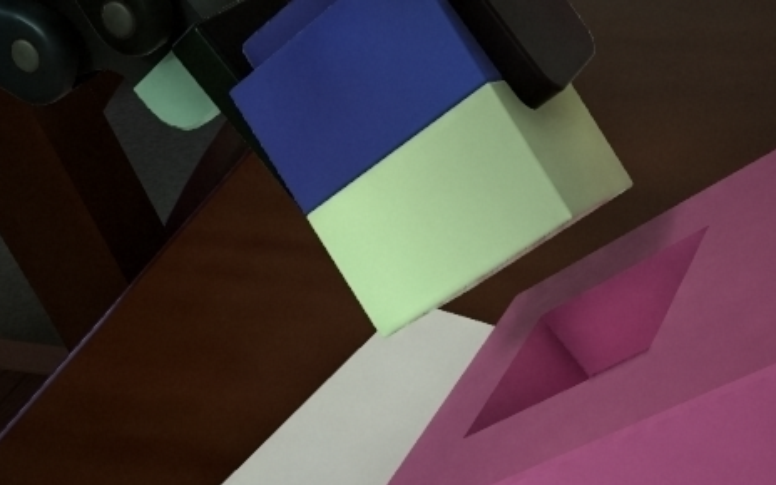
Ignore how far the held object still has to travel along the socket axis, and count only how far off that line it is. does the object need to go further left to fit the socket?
no
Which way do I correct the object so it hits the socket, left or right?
right
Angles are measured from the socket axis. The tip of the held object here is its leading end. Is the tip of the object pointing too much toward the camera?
Yes
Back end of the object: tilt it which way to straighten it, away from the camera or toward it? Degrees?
Toward the camera, 13°
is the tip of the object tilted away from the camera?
no
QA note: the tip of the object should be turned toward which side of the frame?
Right
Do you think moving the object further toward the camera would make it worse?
No
